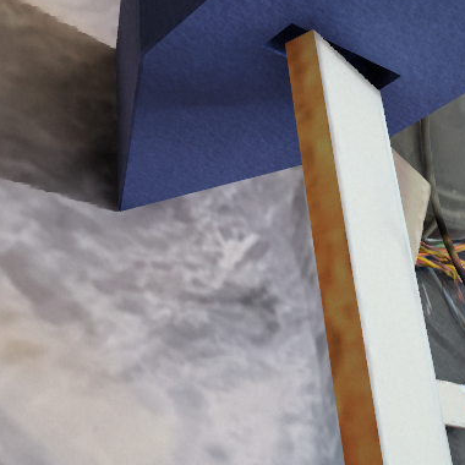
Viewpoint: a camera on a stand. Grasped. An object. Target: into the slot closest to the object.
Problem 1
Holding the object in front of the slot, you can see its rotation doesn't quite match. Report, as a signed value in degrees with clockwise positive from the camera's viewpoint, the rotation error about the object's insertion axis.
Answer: +17 degrees
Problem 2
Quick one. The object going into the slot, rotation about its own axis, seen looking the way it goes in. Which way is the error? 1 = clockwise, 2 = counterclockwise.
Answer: 1
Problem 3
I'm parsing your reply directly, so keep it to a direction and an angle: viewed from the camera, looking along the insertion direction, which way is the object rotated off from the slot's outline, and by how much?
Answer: clockwise 17°
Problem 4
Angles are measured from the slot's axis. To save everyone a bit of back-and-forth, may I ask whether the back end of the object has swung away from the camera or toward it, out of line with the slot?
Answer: Away
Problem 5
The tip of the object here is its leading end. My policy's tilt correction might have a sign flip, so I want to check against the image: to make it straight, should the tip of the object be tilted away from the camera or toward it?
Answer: The tip should be tilted away from the camera.
